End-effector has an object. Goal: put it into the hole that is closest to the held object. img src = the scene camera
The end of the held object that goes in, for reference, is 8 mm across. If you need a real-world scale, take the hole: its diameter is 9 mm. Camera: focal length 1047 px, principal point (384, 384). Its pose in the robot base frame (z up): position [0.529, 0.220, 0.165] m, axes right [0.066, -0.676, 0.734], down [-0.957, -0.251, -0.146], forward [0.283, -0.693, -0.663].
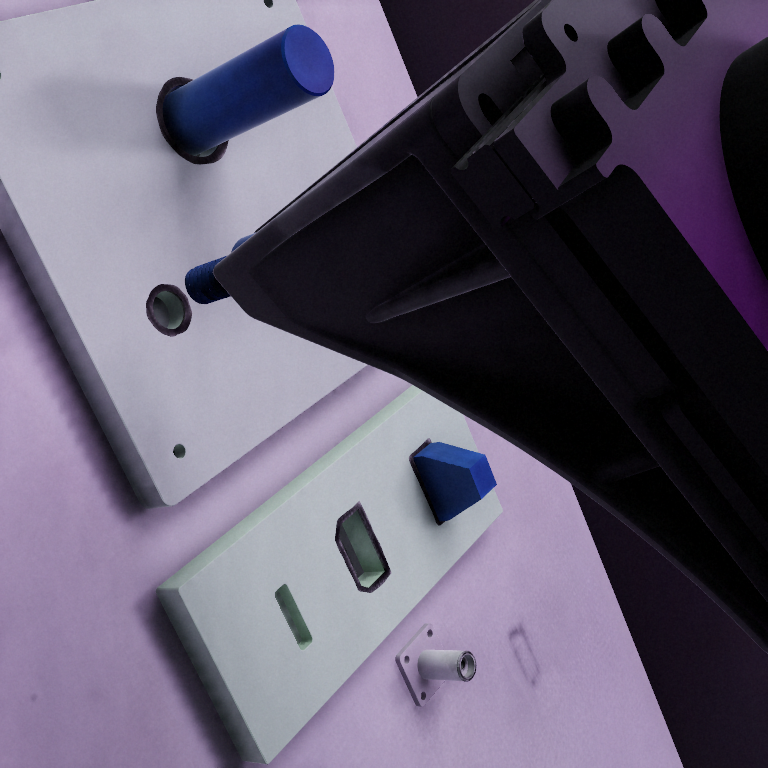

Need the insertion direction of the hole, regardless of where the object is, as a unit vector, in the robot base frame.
[0.00, 0.00, -1.00]
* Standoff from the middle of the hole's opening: 24.5 mm
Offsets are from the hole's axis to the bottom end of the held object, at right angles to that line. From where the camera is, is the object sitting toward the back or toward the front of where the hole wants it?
front
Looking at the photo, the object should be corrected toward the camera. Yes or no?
No
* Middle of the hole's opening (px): (169, 309)
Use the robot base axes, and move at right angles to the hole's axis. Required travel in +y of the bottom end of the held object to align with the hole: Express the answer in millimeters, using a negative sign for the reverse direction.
-9.6
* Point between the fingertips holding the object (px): (255, 274)
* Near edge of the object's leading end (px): (185, 290)
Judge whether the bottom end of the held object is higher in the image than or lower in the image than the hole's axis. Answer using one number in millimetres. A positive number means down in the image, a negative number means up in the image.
-2.9
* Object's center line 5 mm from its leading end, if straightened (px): (215, 280)
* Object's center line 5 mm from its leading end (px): (215, 280)
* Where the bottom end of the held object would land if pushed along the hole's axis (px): (133, 308)
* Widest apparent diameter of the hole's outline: 39 px
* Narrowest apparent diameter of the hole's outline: 31 px
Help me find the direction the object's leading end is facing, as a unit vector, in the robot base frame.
[-0.01, 0.01, -1.00]
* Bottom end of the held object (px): (200, 285)
